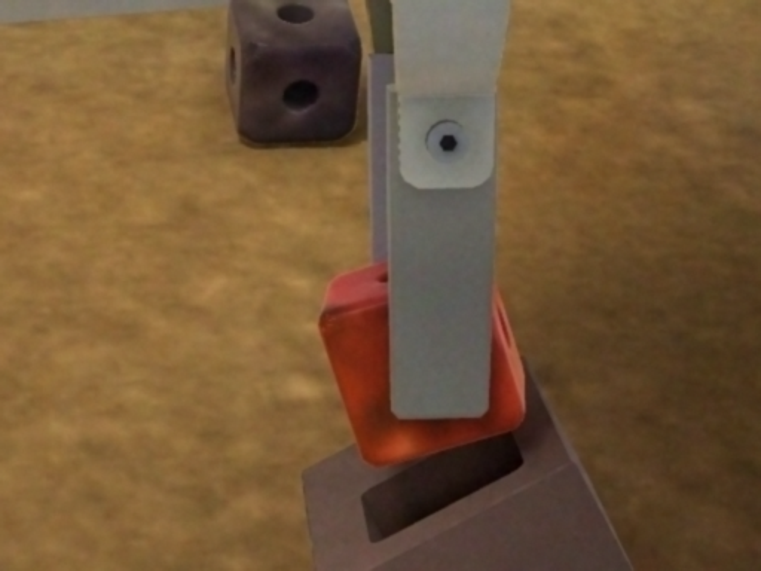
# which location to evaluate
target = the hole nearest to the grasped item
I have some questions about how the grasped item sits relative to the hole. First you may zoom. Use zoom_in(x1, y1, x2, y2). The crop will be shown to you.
zoom_in(350, 241, 680, 571)
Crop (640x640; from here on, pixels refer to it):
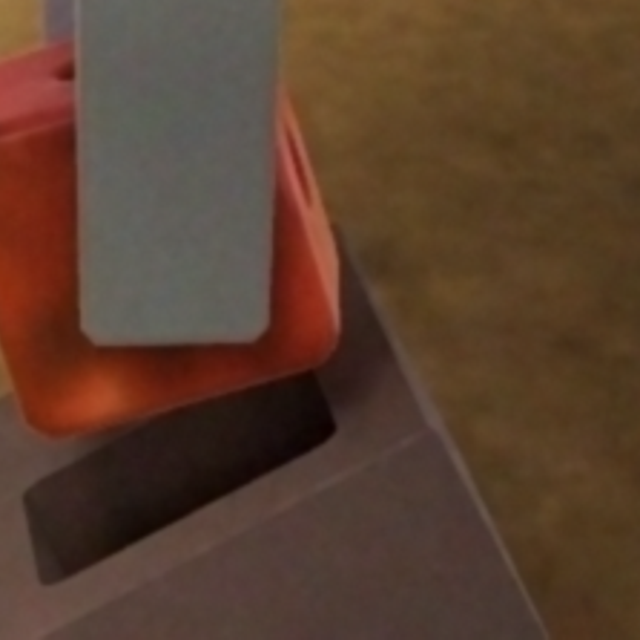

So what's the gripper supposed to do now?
Tilt the grasped item's tail end 10° left, pivoting on its leading end. Twist it 7° counterclockwise, as seen from its tail end. Shift the grasped item 6.7 mm left and 2.2 mm closer to the camera. Then slide it straight in.

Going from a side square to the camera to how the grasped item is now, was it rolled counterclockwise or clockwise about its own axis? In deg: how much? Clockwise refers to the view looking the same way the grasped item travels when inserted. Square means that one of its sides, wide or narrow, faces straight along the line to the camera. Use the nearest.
clockwise, 7°

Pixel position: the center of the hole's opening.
(175, 463)

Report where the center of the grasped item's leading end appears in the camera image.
(192, 361)

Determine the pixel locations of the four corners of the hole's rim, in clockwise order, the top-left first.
(20, 489), (301, 341), (340, 435), (41, 592)

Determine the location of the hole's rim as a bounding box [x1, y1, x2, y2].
[20, 341, 340, 592]

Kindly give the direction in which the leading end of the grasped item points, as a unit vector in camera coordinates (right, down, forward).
[0.30, 0.93, 0.22]

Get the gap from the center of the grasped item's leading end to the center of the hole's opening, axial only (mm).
8.2 mm

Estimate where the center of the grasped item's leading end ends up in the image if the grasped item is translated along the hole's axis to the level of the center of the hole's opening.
(227, 427)
